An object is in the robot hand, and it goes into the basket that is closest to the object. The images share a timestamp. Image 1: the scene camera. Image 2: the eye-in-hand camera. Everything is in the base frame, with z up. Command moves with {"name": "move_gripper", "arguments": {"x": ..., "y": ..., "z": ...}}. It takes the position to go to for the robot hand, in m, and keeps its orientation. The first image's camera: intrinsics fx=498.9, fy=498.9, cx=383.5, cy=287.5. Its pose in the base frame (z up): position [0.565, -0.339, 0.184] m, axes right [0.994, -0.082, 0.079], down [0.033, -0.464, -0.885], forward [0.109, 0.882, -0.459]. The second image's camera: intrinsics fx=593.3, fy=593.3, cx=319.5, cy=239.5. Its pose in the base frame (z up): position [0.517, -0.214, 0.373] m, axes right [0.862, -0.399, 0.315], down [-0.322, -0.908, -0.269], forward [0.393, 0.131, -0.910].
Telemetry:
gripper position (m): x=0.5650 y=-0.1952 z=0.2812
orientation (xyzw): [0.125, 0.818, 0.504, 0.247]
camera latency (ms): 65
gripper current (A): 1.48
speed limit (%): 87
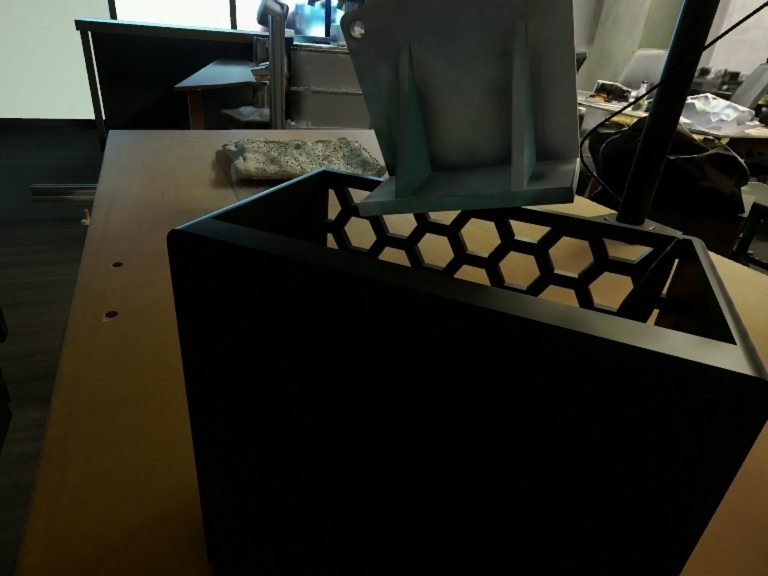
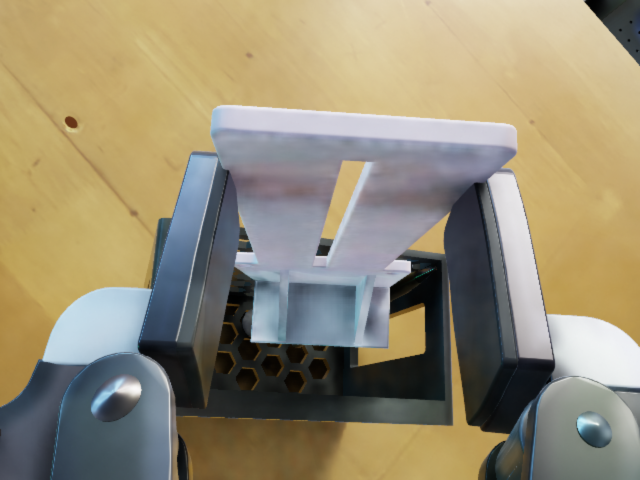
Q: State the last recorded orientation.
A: [0.125, 0.818, 0.504, 0.247]
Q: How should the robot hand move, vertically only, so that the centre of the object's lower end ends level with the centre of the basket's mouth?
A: {"name": "move_gripper", "arguments": {"x": 0.5650, "y": -0.1952, "z": 0.2707}}
